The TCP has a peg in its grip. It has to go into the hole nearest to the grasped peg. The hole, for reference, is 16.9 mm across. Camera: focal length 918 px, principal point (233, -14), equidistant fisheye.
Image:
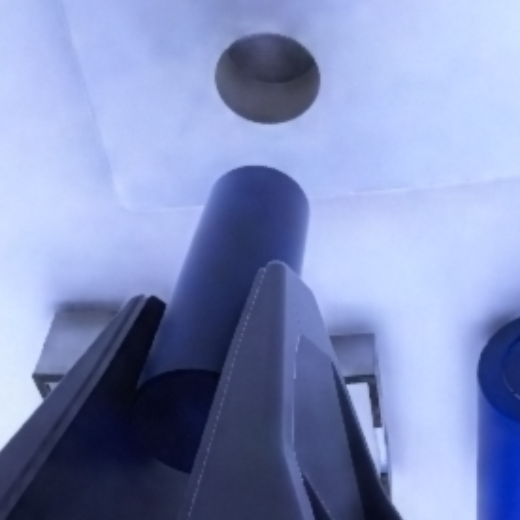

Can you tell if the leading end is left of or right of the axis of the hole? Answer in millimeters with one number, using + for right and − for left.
1.5

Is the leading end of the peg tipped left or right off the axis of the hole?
Right

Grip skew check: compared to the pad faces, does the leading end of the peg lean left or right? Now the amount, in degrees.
0 degrees

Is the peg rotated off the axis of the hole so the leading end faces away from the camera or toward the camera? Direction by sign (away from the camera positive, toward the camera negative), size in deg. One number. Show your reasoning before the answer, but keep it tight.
If it were straight, the peg would be seen about 39° from end-on
It's seen about 30° from end-on
Its back end leans 39 - 30 = 9° toward the camera, so its leading end points away from the camera
So: 9

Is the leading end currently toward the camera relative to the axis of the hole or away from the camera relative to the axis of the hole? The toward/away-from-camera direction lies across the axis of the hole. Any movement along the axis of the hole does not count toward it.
Away

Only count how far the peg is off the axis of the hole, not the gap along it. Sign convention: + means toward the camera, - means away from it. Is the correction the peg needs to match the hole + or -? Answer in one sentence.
The correction is +.

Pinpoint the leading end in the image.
(258, 210)

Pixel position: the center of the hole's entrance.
(267, 80)

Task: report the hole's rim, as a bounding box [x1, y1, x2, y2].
[215, 33, 319, 123]

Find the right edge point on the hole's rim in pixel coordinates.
(319, 87)

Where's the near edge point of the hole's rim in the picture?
(273, 34)

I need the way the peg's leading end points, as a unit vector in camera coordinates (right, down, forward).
[0.14, -0.25, 0.96]

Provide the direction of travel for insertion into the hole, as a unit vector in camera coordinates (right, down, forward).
[0.11, -0.41, 0.90]

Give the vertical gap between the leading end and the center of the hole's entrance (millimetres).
19.6 mm

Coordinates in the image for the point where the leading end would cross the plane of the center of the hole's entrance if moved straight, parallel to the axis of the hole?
(268, 139)

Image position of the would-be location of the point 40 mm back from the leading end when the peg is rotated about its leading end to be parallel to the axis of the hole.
(228, 415)
